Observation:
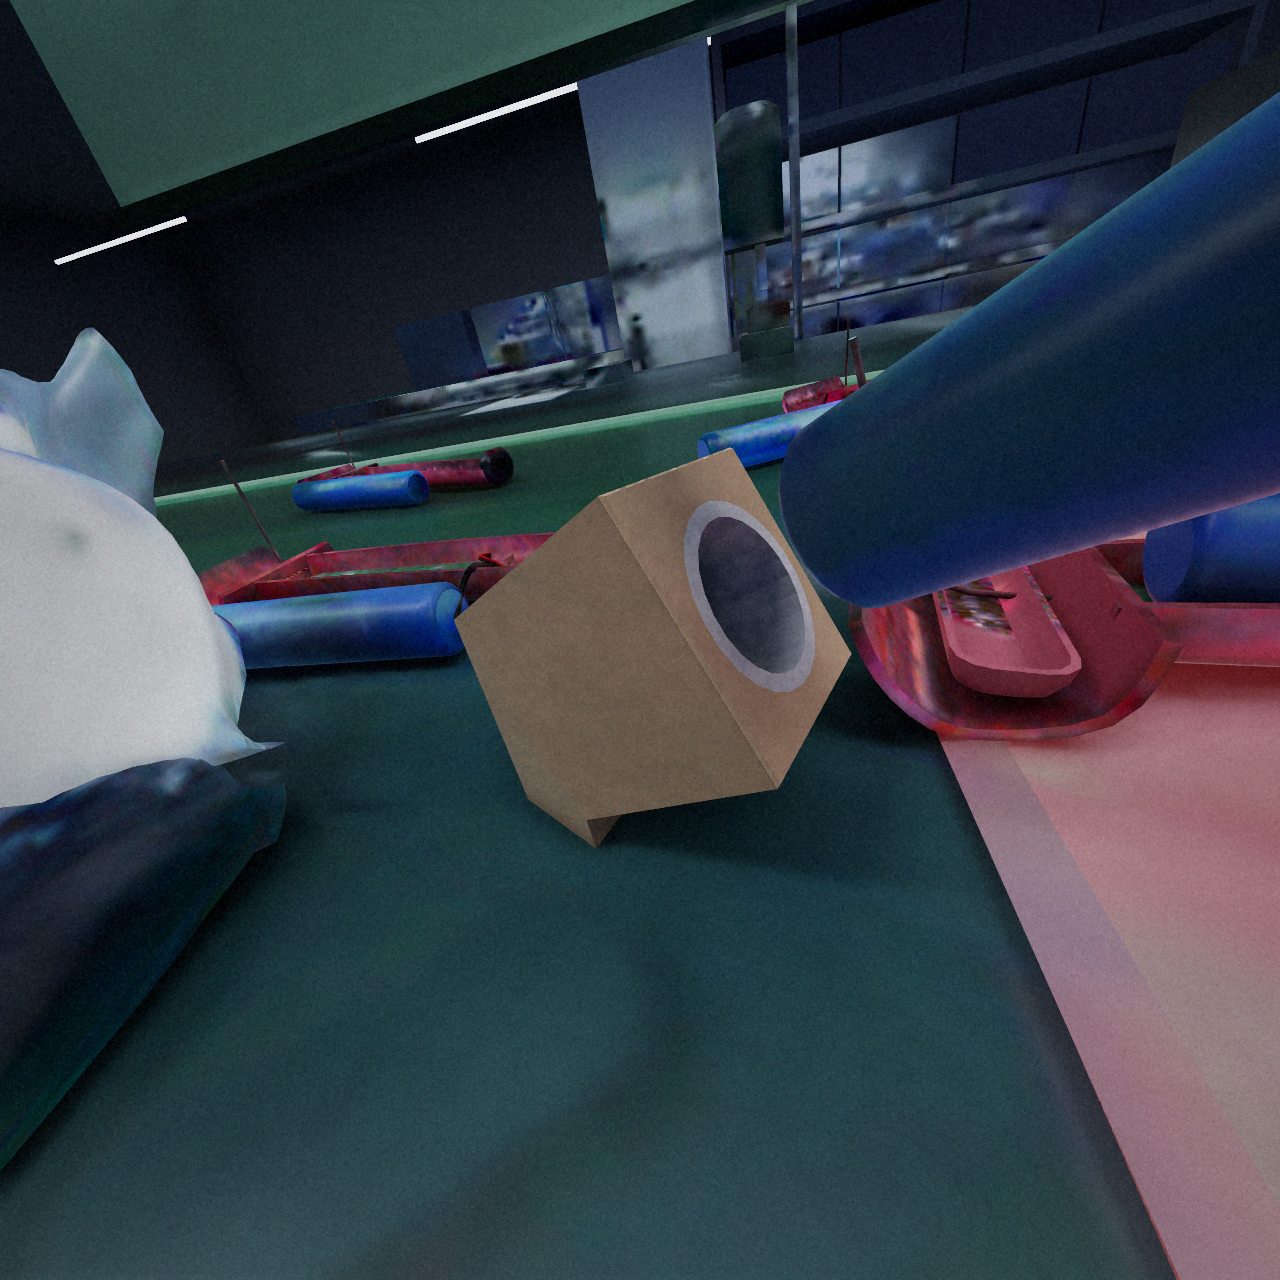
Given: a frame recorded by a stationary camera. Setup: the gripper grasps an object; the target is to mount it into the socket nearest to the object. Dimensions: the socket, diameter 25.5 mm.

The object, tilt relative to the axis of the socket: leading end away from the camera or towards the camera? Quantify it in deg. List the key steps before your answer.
If it were straight, the object would be seen about 71° from end-on
It's seen about 57° from end-on
Its rear end leans 71 - 57 = 14° towards the camera, so its leading end points away from the camera
=> 14 degrees away
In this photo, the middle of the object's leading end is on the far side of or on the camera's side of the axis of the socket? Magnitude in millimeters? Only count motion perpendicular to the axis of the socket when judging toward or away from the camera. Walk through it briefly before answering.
Leading end at (838, 520), socket at (756, 592)
Gap along the axis ≈ 15.8 mm
Pushed straight in, it lands at (741, 571)
Its miss has a component of 3.3 px towards the camera
Scale that way ≈ 3.32 px/mm
Offset = 3.3 / 3.32 = 1.0 mm
=> 1.0 mm to the camera's side
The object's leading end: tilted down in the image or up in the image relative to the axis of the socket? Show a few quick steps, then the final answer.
Leading end at (838, 520)
30 mm back along its center line: (1144, 374)
If it were straight, that would be at (1141, 360)
The difference has a component of 15.4 px down in the image
At about 11.61 px/mm, that's 15.4 / 11.61 = 1.3 mm
Its rear end leans asin(1.3 / 30) = 2° that way, so its leading end points up in the image
=> Up
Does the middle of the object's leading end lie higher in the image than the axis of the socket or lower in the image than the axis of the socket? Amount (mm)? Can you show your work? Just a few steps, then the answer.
Leading end at (838, 520), socket at (756, 592)
Gap along the axis ≈ 15.8 mm
Pushed straight in, it lands at (741, 571)
Its miss has a component of 25.1 px up in the image
Scale that way ≈ 6.62 px/mm
Offset = 25.1 / 6.62 = 3.8 mm
=> 3.8 mm higher
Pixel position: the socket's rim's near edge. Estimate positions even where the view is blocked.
(714, 616)
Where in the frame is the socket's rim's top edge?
(717, 517)
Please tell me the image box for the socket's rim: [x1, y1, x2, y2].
[698, 516, 805, 673]
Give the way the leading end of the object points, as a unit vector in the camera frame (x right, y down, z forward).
[-0.51, 0.21, 0.83]
